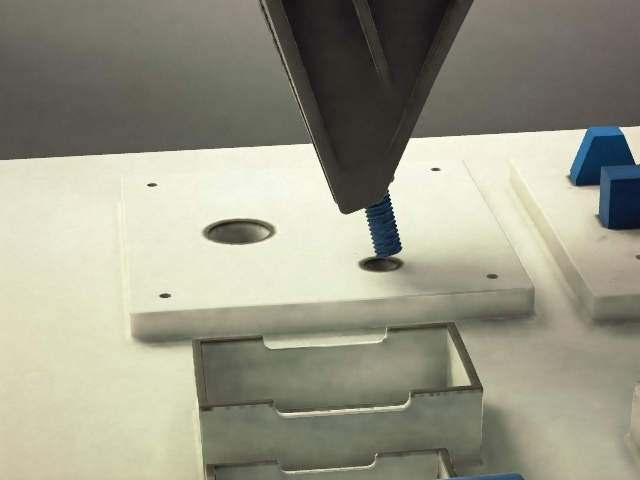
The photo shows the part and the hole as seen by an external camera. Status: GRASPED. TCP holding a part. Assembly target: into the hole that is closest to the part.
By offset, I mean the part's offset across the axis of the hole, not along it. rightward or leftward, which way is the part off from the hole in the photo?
rightward
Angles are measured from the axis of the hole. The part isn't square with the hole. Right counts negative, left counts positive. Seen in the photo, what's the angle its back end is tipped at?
12°
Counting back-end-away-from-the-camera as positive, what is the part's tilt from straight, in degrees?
9 degrees
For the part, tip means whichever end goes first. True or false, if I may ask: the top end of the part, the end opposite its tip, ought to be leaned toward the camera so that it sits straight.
True
